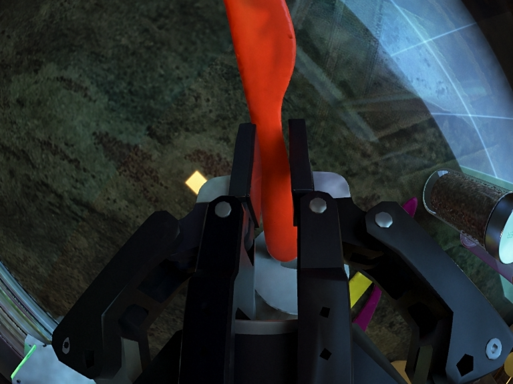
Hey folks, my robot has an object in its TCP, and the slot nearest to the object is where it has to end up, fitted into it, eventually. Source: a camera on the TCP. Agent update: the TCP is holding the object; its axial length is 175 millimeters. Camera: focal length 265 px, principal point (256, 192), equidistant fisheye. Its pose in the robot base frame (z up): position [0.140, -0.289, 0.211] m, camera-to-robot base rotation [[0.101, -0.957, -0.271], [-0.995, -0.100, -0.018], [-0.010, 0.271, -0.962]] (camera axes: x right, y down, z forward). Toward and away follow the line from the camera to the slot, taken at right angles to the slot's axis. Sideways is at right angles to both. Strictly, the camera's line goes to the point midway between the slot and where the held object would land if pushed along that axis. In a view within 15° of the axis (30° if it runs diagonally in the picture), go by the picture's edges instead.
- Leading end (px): (286, 261)
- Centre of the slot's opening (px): (299, 263)
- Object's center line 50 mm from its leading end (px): (277, 193)
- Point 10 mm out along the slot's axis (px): (303, 255)
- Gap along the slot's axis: 0.2 mm
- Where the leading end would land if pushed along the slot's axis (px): (286, 261)
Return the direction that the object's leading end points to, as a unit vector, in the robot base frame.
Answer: [-0.91, -0.24, -0.35]
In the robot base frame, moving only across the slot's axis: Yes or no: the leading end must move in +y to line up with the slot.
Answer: No
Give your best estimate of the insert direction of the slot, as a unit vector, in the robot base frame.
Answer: [-0.85, 0.00, -0.52]
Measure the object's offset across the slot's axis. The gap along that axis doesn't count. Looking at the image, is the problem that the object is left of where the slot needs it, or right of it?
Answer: It's left of it.
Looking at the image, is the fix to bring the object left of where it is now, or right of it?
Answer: The fix is to bring it right.
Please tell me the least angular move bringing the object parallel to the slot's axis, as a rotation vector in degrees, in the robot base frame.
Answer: [7, -10, -12]
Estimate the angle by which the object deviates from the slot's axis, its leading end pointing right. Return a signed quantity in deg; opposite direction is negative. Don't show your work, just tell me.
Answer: 17
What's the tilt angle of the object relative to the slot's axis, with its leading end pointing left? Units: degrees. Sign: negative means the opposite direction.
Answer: -17
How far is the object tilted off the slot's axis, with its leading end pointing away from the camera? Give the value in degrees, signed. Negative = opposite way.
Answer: -5
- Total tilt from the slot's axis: 18°
